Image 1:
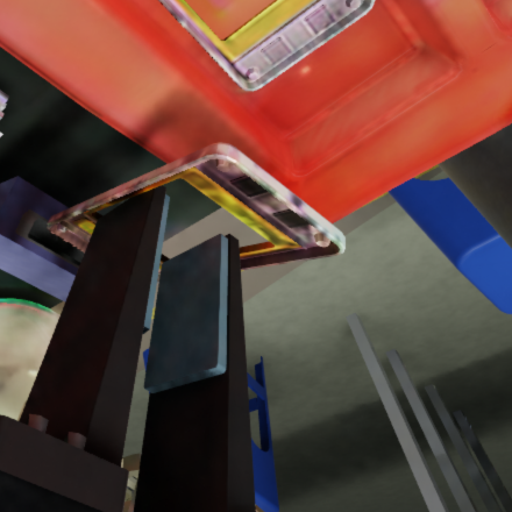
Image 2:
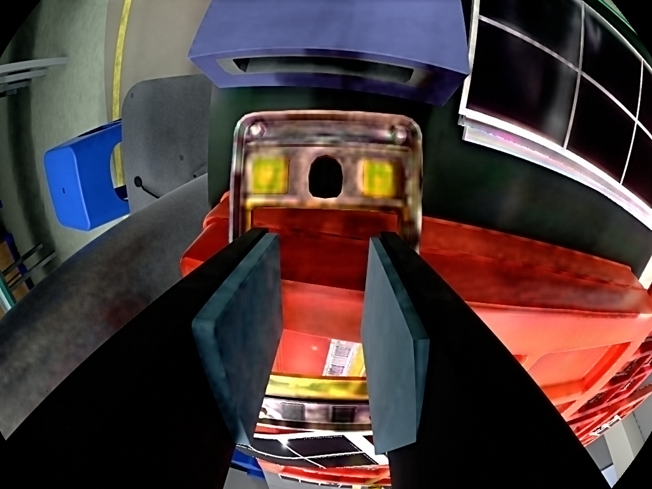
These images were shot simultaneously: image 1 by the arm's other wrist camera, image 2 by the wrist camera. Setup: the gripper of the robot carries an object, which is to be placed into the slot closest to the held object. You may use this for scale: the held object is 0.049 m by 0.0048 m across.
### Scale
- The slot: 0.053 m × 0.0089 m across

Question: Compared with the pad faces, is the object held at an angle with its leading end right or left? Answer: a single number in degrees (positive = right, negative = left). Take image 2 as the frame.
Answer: 0
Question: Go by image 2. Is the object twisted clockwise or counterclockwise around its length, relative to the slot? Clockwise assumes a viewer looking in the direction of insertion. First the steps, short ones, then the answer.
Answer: Across its leading end, its midline runs from (244, 115) to (413, 119)
Matched to the slot, that would run from (245, 117) to (414, 117)
So it's rolled about 3° clockwise
Answer: clockwise
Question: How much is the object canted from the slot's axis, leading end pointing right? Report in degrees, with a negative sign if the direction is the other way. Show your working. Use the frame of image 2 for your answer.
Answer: Leading end at (327, 113)
50 mm back along its center line: (321, 303)
If it were straight, that would be at (301, 301)
The difference has a component of 19.9 px right
At about 3.81 px/mm, that's 19.9 / 3.81 = 5.2 mm
Its tail end leans asin(5.2 / 50) = 6° that way, so its leading end points left
Answer: -6
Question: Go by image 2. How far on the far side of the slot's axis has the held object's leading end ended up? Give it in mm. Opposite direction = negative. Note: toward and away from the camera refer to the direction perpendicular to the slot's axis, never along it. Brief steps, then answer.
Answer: Image 2: leading end at (327, 113), slot at (320, 65)
Image 1: leading end at (95, 252), slot at (81, 255)
Let g be the gap along the axis, d the offset away from image 2's camera, and s the offset to the right in image 2
s ≈ 4.3 mm
In image 2 it looks 12.4 mm out along the axis: 0.84 g + 0.55 d - 0.02 s = 12.4
In image 1 it looks -0.4 mm across the axis (down is positive): -0.76 d - 0.65 s = -0.4
Solving: g = 16.9 mm, d = -3.2 mm
Answer: -3.2
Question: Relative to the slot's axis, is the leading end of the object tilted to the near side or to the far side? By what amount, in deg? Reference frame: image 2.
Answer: 1° to the far side
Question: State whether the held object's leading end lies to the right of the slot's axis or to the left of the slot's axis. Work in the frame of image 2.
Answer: right
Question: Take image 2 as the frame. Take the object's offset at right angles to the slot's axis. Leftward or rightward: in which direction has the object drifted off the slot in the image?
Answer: Rightward
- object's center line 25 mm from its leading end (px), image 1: (130, 242)
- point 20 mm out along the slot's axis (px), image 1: (110, 250)
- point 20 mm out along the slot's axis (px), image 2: (309, 124)
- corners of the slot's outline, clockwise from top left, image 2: (231, 59), (414, 69), (408, 84), (242, 72)
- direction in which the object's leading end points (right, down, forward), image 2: [0.03, -0.99, -0.10]
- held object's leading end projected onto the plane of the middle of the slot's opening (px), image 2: (336, 61)
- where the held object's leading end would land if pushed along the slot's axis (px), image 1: (71, 255)
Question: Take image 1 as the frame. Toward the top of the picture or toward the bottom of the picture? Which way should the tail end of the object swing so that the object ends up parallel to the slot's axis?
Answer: down
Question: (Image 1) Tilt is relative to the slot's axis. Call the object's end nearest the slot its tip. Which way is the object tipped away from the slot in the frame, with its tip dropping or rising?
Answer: dropping
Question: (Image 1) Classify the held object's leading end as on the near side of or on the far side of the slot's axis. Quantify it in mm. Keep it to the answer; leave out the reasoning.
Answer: 5.4 mm to the near side
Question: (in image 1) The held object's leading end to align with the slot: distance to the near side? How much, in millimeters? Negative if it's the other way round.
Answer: -5.4
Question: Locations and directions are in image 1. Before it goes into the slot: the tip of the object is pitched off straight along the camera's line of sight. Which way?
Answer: Away from the lens
